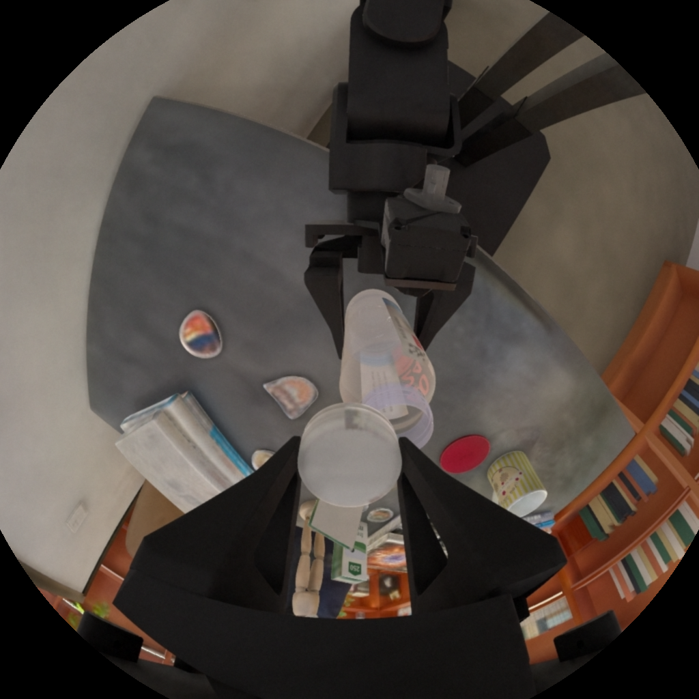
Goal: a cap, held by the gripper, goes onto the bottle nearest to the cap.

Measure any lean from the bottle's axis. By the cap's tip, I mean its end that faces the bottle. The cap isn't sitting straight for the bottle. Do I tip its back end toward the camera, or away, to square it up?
Away
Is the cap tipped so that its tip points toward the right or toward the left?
Its tip points toward the left.
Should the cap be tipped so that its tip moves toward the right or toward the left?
Its tip should move toward the right.
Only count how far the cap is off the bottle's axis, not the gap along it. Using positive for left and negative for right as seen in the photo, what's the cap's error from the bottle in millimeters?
+22 mm
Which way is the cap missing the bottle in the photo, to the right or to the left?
It's missing it to the left.
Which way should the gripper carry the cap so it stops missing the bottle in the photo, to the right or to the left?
It should carry it to the right.
